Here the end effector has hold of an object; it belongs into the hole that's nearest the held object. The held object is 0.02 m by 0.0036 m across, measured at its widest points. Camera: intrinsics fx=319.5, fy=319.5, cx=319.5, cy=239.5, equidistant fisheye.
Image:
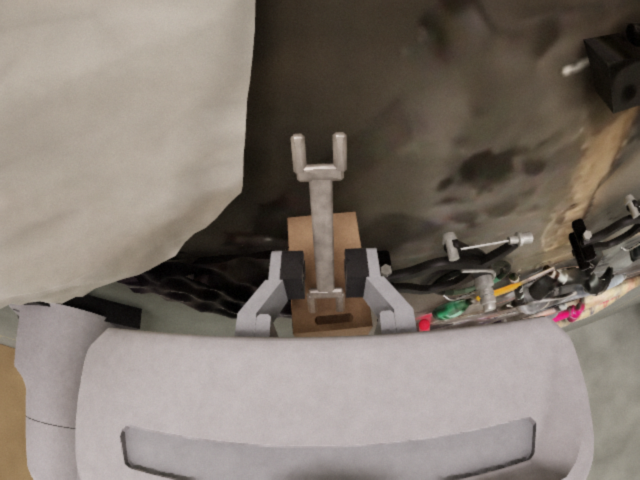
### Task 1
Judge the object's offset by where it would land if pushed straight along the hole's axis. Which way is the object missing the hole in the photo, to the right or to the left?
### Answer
It's missing it to the left.

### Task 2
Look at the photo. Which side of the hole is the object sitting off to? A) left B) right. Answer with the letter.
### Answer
A

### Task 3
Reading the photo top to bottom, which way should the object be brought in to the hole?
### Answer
Toward the bottom

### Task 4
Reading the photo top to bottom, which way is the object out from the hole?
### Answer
Toward the top

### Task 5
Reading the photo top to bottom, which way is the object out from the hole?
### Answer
Toward the top

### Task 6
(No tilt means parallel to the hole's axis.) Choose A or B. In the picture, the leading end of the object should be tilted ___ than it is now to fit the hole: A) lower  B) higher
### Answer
B

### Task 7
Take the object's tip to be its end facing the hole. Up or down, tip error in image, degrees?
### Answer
Down 22.5°

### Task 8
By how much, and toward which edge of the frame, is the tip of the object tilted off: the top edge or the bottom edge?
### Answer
22.5° toward the bottom edge

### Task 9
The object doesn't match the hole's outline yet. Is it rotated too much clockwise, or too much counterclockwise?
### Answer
It's rotated too much clockwise.

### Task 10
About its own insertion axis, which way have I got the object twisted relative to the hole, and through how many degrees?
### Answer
Clockwise, through 3.5 degrees.
